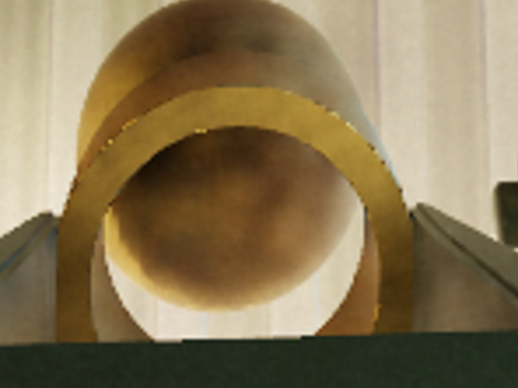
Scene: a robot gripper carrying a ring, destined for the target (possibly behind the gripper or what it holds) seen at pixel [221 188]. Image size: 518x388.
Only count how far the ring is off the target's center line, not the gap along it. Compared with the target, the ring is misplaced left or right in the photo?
Right
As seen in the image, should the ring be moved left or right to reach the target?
Left
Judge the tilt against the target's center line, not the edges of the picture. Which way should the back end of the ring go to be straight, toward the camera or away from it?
Toward the camera, by 3°.
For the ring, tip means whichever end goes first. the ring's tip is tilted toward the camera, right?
yes
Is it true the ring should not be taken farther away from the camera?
Yes
